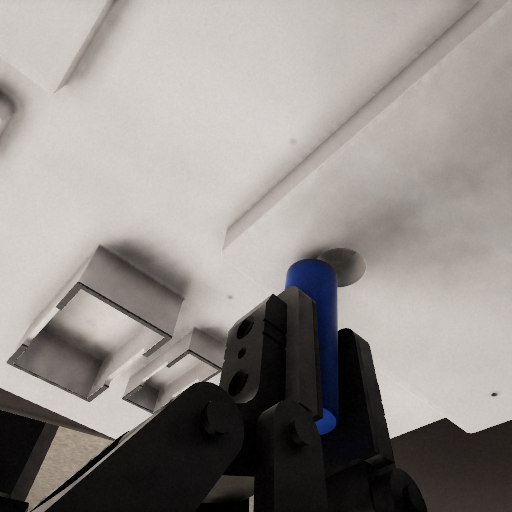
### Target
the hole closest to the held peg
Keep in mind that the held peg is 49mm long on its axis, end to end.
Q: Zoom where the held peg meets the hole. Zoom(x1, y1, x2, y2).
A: zoom(220, 170, 400, 350)
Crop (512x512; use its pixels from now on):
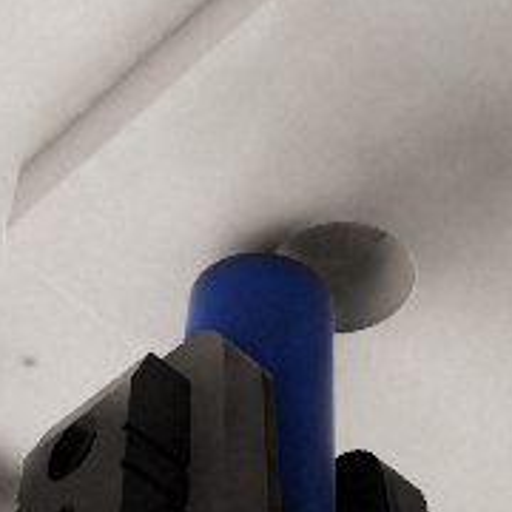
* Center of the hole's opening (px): (339, 280)
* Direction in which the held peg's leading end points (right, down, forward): [0.14, -0.65, 0.75]
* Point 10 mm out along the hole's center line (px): (346, 341)
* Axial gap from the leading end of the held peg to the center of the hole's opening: 4.1 mm
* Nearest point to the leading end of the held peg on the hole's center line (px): (342, 304)
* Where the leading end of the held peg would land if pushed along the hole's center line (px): (259, 279)
